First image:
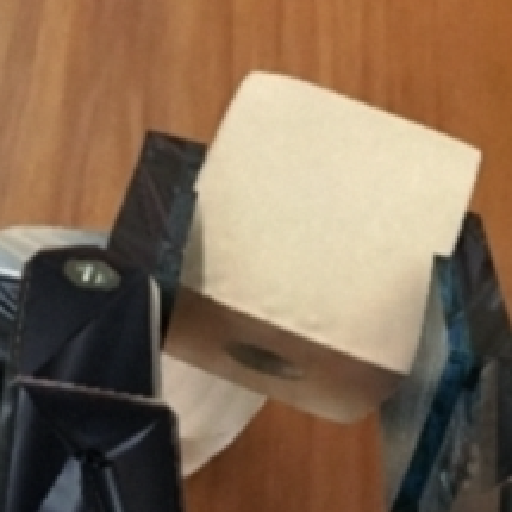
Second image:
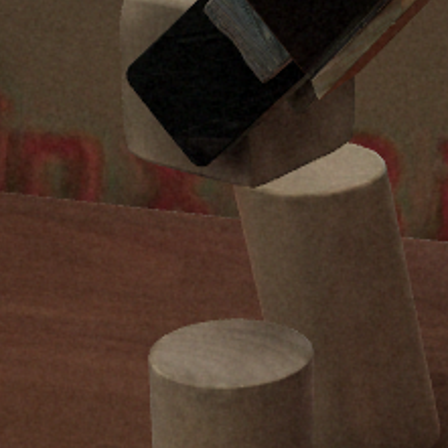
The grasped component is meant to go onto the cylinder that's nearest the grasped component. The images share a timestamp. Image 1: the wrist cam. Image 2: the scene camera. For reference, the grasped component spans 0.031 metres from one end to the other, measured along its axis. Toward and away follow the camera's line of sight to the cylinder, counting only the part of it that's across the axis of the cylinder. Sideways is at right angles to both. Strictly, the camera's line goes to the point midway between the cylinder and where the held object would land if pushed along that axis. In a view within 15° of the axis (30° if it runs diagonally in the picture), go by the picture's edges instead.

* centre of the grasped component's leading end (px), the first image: (282, 288)
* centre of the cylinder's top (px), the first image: (188, 349)
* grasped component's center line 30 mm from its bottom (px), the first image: (330, 209)
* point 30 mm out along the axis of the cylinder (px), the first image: (209, 296)
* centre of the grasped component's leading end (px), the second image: (239, 150)
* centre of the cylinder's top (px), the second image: (230, 351)
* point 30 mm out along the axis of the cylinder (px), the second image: (224, 191)
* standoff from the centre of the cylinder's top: 34.1 mm
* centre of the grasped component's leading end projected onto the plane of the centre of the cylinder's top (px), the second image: (245, 330)
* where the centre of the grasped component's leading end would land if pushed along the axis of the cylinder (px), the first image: (247, 349)
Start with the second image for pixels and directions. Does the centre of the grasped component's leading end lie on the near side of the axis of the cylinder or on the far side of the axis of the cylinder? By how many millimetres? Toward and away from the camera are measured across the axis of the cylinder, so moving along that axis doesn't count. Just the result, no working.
far side, 8.7 mm
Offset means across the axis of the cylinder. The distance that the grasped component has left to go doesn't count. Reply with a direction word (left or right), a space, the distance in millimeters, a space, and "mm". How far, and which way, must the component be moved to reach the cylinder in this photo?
left 2.7 mm
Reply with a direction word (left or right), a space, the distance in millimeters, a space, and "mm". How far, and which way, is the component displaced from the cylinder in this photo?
right 2.7 mm
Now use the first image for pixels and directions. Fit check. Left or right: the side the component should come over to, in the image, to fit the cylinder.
Left
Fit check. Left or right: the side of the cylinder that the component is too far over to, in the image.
Right
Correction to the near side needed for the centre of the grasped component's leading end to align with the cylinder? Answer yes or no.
yes
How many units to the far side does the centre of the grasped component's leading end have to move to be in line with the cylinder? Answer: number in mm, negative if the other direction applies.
-4.0
